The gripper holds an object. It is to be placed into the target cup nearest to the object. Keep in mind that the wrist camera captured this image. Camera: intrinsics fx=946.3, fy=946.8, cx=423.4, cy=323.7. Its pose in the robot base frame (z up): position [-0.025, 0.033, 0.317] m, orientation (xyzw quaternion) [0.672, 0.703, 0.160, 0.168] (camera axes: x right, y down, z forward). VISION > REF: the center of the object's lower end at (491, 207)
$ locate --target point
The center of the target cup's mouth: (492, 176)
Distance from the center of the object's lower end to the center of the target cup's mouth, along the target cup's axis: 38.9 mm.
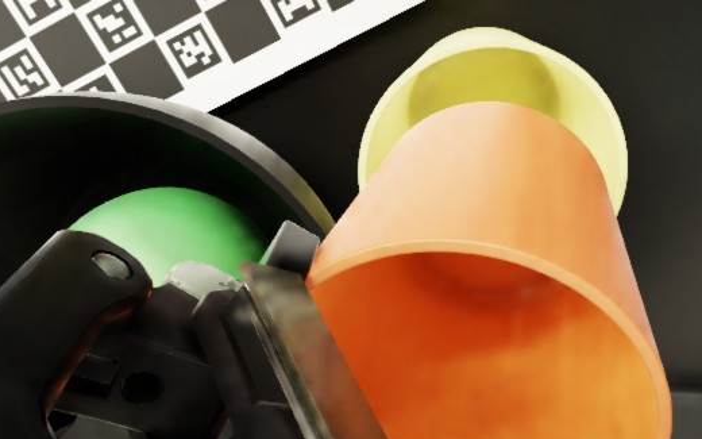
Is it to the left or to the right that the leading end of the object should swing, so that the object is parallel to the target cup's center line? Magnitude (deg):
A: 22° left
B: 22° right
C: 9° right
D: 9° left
D

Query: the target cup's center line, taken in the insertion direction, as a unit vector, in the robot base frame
[0.00, 0.00, -1.00]
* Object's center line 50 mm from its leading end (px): (470, 325)

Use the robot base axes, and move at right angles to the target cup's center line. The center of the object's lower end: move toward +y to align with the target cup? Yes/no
Yes
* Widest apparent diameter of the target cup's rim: 254 px
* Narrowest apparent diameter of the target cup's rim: 241 px
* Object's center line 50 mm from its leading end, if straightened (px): (502, 291)

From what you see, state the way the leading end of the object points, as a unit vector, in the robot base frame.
[-0.17, 0.12, -0.98]
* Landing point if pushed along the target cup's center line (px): (485, 161)

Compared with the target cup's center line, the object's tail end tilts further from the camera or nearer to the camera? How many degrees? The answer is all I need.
Further, 8°

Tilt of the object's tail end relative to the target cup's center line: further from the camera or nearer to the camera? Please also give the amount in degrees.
Further, 8°

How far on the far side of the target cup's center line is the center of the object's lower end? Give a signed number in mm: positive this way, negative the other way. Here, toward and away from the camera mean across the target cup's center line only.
-4.8

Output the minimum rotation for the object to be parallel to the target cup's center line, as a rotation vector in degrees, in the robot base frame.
[-7, -10, 0]

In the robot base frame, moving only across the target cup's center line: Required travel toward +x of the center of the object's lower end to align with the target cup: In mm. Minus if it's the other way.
+4.5
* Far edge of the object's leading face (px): (506, 301)
